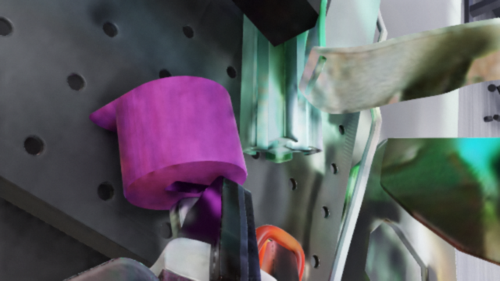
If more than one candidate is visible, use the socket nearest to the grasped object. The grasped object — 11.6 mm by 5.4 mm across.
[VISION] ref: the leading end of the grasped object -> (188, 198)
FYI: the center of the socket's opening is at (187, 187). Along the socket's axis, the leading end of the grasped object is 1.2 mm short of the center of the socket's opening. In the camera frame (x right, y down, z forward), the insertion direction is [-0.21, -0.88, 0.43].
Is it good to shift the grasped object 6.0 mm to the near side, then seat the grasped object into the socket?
Not yet. Swing the grasped object's rear end 6° to the near side, pivoting on its leading end. Roll it 10° clockwise, as seen from its rear end. Then make that move, and slide it straight in.
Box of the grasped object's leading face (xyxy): [169, 195, 206, 201]
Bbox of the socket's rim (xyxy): [162, 180, 211, 193]
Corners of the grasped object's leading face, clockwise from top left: (169, 201), (177, 196), (206, 195), (197, 200)
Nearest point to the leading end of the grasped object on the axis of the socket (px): (188, 191)
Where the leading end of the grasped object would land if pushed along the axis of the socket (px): (187, 195)
